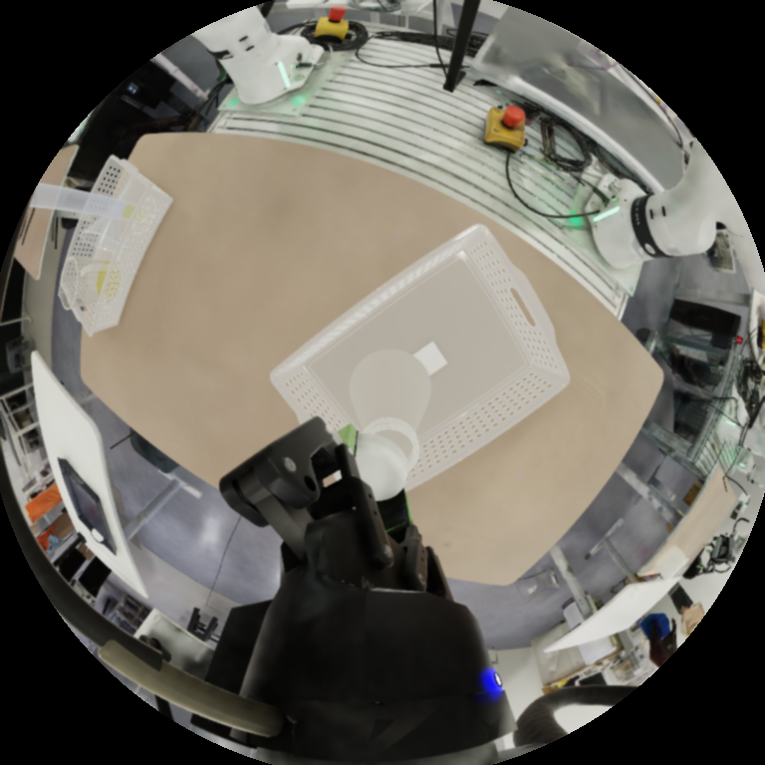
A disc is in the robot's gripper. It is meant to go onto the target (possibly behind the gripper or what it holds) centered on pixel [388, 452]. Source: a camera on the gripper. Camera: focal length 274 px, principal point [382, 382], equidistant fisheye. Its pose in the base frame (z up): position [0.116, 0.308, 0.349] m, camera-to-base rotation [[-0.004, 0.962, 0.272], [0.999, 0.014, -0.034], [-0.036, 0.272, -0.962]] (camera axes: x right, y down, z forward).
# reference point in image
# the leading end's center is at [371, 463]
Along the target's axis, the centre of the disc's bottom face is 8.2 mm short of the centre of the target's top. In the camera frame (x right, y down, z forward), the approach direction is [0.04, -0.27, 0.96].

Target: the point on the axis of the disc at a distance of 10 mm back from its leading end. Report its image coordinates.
[368, 472]

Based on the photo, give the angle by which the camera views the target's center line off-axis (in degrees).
30

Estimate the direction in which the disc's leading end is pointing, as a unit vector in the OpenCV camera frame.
[0.21, -0.39, 0.90]

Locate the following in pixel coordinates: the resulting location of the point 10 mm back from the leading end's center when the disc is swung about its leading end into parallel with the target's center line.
[370, 470]

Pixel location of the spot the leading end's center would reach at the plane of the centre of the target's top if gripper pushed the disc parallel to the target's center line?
[372, 457]

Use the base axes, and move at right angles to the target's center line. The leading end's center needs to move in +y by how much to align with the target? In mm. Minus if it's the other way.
11.7

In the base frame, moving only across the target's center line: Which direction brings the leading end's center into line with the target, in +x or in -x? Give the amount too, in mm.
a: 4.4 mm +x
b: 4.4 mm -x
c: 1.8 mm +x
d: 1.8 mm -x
b

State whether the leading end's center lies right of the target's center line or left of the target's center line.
left

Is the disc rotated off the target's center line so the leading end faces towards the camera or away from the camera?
towards

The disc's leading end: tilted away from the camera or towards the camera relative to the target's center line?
towards

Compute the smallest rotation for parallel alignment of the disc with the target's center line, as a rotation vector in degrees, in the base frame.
[-10, -7, 0]

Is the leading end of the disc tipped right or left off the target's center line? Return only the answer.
right

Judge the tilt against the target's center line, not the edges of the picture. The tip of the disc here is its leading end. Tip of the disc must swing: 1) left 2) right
1

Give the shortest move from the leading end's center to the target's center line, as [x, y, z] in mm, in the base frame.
[-4.4, 11.7, 0.0]

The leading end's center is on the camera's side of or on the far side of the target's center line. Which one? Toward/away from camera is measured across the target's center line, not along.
far side

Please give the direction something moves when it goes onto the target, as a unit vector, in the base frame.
[0.00, 0.00, -1.00]
